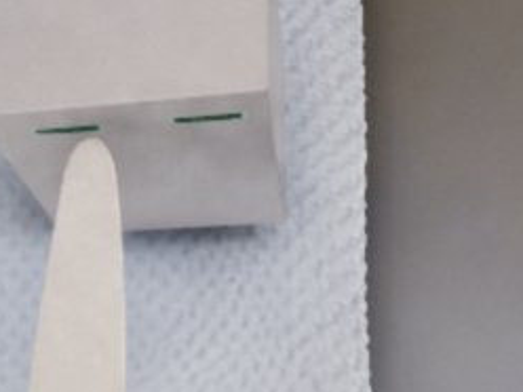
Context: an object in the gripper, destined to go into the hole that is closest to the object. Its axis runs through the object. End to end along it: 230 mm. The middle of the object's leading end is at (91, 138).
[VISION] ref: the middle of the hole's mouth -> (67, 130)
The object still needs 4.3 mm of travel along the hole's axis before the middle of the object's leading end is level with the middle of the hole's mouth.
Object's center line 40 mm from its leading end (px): (82, 342)
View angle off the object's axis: 62°
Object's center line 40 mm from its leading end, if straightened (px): (81, 344)
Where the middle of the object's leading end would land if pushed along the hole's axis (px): (92, 118)

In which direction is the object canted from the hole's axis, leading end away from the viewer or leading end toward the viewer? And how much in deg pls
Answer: Away, 1°

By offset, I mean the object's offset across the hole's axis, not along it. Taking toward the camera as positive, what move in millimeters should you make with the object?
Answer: -5.5 mm

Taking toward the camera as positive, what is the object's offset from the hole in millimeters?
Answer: 5.5 mm
